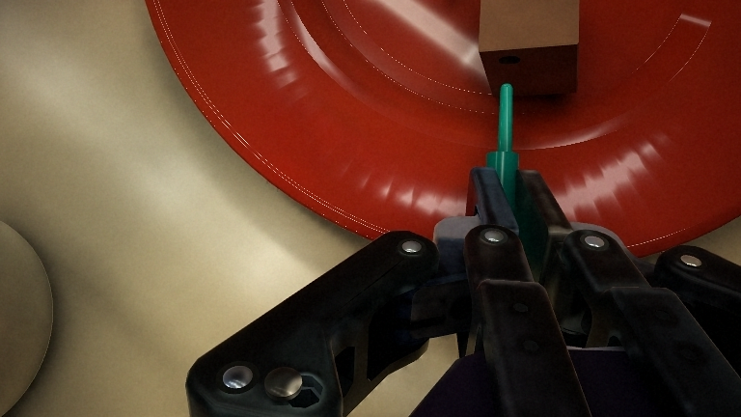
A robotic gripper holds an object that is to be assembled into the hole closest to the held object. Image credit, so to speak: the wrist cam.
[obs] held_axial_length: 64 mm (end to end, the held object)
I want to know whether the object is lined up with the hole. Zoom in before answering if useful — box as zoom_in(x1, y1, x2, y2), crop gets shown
zoom_in(440, 20, 600, 180)
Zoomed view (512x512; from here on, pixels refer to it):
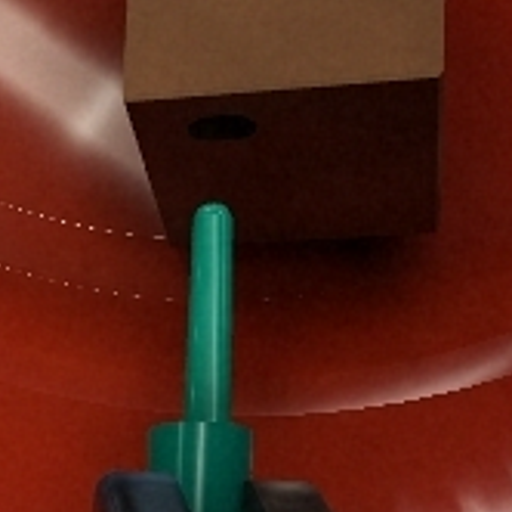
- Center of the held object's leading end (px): (213, 205)
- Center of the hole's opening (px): (222, 127)
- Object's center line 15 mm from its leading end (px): (208, 360)
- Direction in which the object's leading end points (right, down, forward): [0.05, -0.99, 0.11]
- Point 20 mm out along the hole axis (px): (214, 322)
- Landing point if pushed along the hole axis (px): (216, 116)
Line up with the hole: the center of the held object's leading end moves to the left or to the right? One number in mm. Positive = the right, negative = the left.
0.5
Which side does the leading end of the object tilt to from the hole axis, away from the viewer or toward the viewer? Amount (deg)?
6° toward
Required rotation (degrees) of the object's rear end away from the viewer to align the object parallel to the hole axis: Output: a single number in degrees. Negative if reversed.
-6
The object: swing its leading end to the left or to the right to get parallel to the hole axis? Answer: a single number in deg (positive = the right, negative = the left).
1
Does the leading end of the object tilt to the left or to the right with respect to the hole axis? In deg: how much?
1° left
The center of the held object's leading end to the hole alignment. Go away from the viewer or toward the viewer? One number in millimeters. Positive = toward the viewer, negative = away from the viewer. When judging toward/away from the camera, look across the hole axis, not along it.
-2.3
